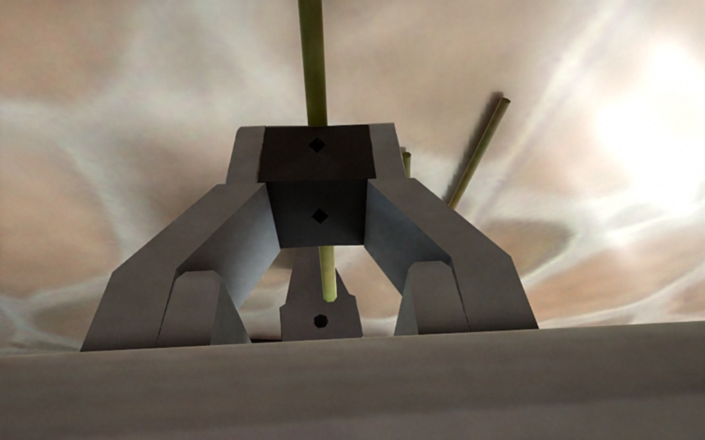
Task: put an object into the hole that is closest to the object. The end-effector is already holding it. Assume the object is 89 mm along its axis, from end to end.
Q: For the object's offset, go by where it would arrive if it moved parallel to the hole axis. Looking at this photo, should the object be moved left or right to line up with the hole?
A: It should be moved left.
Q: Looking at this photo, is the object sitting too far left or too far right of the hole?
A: It's sitting too far right.
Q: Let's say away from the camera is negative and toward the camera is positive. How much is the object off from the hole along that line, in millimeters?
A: +2.8 mm
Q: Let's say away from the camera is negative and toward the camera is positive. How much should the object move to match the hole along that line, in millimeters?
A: -2.8 mm
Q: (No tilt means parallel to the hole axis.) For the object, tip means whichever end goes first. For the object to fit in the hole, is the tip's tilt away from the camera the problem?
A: No
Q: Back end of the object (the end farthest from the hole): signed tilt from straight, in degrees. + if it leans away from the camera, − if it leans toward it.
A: 5°
